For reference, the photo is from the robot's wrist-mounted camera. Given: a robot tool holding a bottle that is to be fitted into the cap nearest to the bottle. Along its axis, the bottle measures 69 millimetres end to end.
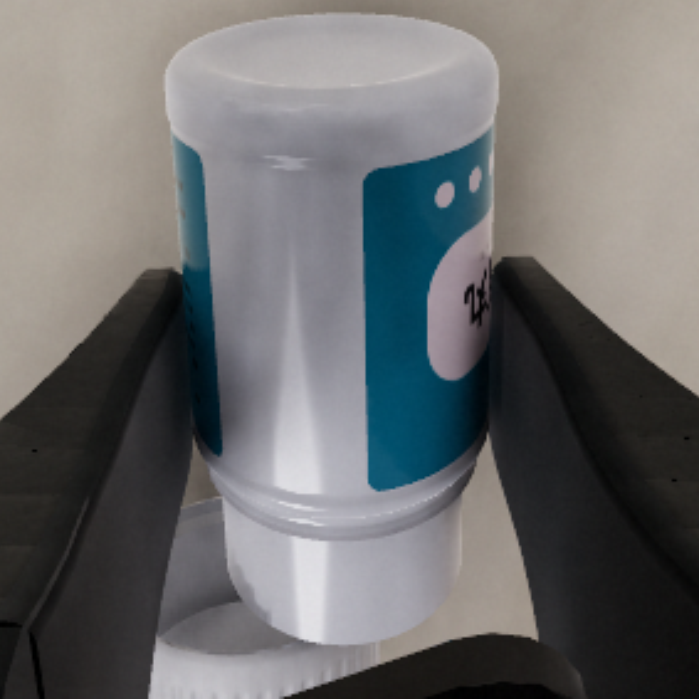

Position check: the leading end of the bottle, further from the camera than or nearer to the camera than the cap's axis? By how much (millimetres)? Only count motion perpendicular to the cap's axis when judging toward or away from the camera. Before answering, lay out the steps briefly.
Leading end at x=343, y=545, cap at x=245, y=563
Gap along the axis ≈ 4.2 mm
Pushed straight in, it lands at x=344, y=574
Its miss has a component of 15.8 px nearer to the camera
Scale that way ≈ 4.63 px/mm
Offset = 15.8 / 4.63 = 3.4 mm
Answer: 3.4 mm nearer
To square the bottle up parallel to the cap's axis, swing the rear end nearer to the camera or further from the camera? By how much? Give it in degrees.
10 deg further
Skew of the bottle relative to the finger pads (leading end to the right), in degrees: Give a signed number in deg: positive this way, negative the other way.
1
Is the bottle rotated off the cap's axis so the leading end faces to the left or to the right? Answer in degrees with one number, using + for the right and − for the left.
1
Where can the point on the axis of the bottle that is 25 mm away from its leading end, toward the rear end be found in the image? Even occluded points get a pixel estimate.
x=339, y=381
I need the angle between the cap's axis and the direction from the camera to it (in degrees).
57
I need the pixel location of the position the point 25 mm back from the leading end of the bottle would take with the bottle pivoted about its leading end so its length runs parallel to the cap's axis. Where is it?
x=339, y=363
